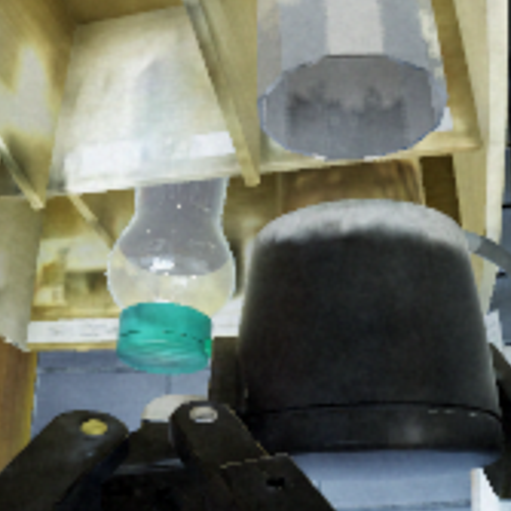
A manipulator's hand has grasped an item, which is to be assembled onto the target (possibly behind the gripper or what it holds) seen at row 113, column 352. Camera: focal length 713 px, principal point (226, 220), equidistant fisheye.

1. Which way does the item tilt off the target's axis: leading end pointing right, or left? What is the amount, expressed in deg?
Right, 1 degree

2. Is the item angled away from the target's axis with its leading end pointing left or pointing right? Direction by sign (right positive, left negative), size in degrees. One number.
1

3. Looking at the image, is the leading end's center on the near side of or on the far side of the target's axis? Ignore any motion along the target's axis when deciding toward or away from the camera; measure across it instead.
Far side
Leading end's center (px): (358, 246)
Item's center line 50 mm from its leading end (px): (361, 462)
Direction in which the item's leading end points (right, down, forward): [0.05, -0.90, 0.43]

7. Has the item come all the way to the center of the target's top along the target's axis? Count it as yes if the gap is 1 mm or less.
No
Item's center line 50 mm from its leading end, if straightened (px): (366, 462)
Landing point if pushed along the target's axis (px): (350, 117)
